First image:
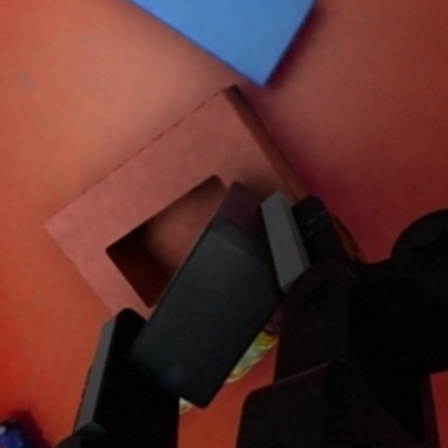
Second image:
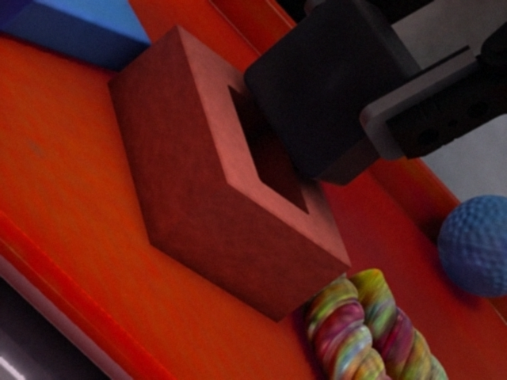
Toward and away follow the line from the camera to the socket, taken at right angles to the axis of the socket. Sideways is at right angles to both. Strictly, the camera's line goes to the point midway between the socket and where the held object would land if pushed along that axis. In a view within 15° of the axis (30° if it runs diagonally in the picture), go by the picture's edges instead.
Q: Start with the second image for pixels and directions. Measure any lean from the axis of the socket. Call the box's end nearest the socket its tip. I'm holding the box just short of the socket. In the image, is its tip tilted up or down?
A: Down
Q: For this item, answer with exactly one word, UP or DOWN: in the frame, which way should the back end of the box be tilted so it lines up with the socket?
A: DOWN
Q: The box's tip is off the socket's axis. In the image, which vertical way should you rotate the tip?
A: Up
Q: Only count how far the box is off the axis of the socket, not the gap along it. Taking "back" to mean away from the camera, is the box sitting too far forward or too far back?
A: too far back
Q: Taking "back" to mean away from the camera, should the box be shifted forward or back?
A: forward
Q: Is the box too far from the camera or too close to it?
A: Too far from the camera, by 16 mm.
